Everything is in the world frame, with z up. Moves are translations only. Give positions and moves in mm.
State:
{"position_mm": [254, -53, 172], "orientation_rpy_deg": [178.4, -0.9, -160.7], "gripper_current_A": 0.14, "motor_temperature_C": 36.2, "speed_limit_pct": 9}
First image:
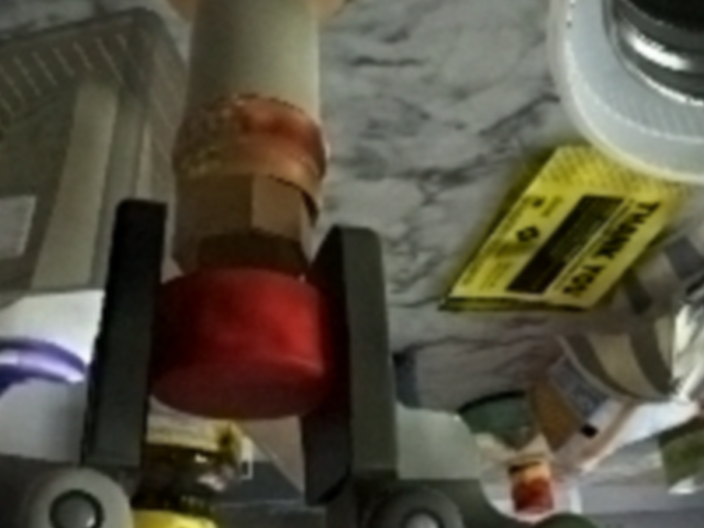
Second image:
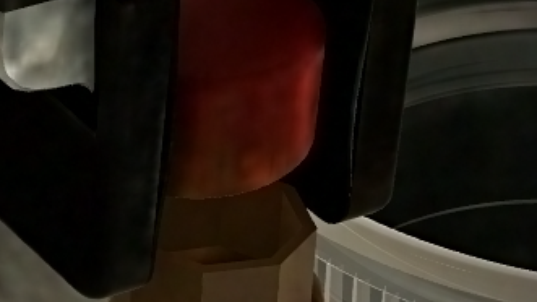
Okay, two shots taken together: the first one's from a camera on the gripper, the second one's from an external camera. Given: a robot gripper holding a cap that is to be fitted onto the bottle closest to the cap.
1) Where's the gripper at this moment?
[254, -53, 172]
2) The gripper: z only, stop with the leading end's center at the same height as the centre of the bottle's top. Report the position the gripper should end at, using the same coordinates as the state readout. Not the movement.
[254, -53, 163]
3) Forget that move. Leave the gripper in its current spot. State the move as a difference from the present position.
[0, 0, 0]
